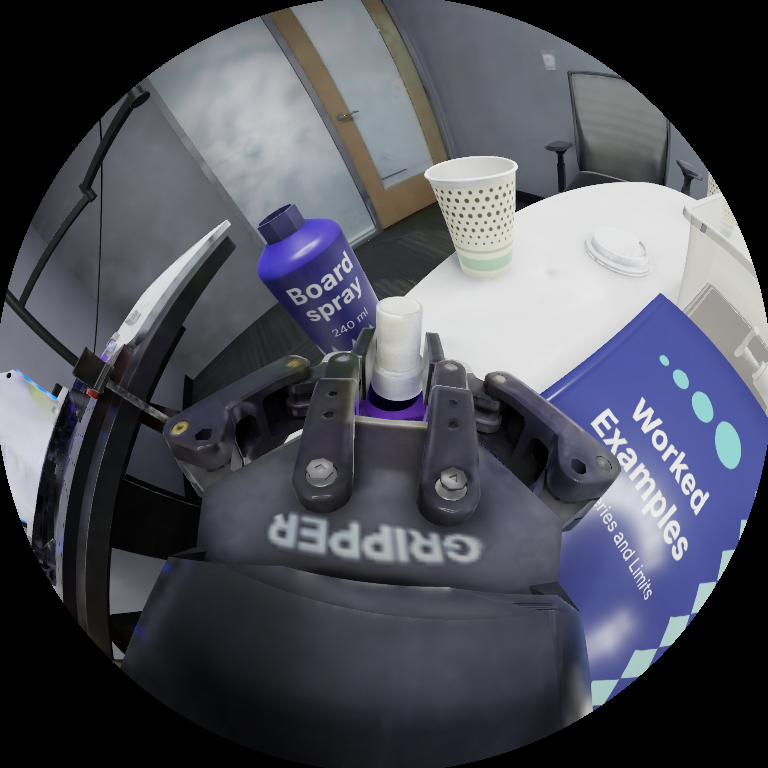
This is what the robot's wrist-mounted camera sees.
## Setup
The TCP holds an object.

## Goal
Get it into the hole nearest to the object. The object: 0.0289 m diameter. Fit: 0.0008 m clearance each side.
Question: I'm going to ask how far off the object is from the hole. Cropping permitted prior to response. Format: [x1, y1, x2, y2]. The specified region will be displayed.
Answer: [320, 270, 470, 420]
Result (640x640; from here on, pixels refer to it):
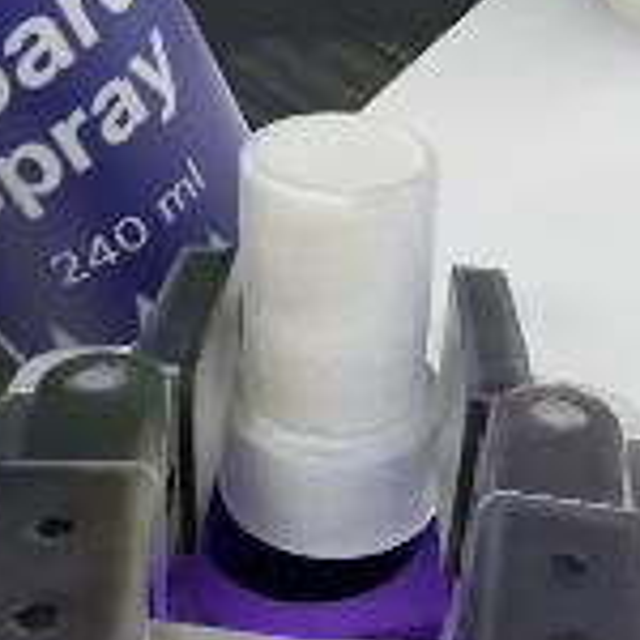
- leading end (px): (330, 481)
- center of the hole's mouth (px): (309, 510)
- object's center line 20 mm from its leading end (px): (335, 356)
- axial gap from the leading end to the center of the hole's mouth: 2.6 mm
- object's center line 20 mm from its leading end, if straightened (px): (333, 366)
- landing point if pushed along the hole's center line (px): (330, 495)
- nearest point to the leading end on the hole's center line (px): (309, 497)

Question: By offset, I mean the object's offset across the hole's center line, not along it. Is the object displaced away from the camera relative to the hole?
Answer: Yes

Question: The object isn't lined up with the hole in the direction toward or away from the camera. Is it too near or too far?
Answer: Too far

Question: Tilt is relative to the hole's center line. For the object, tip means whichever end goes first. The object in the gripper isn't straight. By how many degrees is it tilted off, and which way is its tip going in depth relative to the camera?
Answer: 5°, tip toward the camera

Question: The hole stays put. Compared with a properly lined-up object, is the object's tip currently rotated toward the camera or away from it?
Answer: The tip is rotated 5° toward the camera.
